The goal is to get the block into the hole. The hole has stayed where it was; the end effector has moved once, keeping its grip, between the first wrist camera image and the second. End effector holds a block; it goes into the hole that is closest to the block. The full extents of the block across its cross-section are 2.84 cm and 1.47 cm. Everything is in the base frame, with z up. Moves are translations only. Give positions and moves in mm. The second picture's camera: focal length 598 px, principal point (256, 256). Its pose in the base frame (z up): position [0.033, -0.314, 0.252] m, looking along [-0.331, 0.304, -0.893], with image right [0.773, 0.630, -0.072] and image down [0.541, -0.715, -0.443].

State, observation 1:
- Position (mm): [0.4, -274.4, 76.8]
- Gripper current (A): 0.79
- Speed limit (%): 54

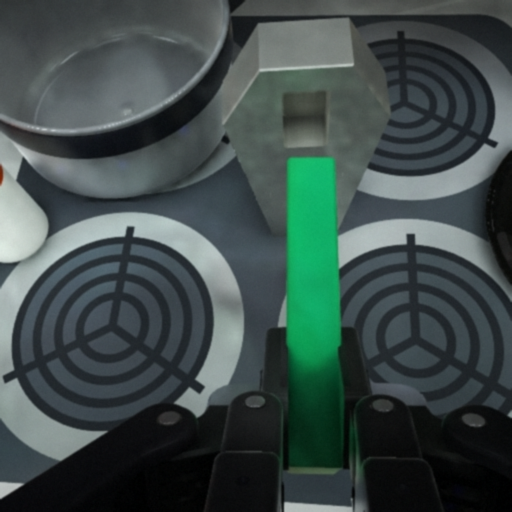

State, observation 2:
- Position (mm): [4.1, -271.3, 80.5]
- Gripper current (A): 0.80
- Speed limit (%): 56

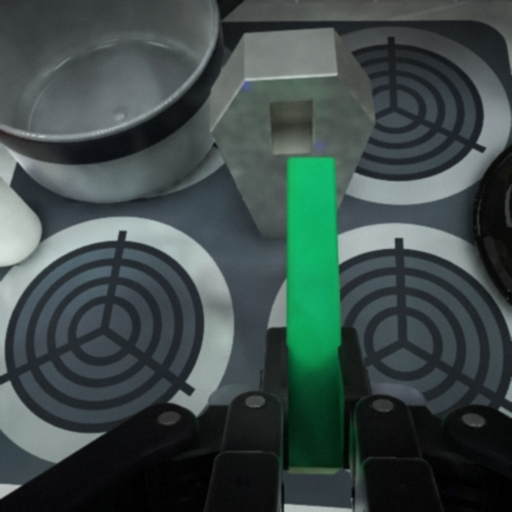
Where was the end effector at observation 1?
[0.4, -274.4, 76.8]
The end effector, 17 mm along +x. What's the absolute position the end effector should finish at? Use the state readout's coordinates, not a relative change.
[21.1, -271.3, 80.5]
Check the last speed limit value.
56%
